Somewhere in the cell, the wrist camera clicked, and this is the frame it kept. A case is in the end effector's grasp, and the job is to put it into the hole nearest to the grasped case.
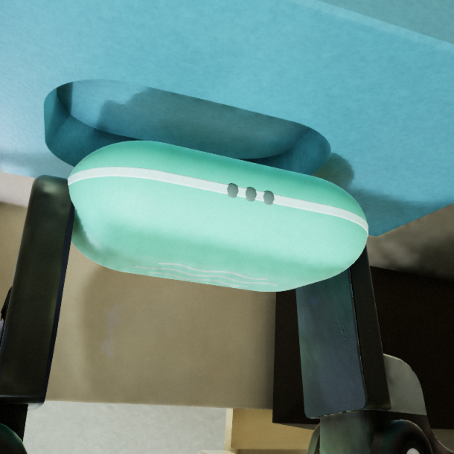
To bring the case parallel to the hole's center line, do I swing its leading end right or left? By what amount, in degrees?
Left, 1°
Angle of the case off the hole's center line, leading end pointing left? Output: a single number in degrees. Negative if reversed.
-1
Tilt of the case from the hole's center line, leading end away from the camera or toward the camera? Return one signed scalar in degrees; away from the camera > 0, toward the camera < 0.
-1
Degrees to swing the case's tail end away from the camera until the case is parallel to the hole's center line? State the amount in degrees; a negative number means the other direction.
-1
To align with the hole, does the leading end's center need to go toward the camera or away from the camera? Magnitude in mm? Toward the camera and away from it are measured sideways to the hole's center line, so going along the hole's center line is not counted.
Away, 3 mm
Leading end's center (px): (218, 179)
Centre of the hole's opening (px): (186, 152)
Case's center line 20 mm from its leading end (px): (208, 269)
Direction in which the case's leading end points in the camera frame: [0.08, -0.93, 0.37]
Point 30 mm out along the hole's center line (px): (172, 282)
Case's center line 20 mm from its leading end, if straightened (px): (210, 269)
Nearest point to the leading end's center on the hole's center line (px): (183, 181)
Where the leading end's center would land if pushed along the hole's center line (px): (220, 150)
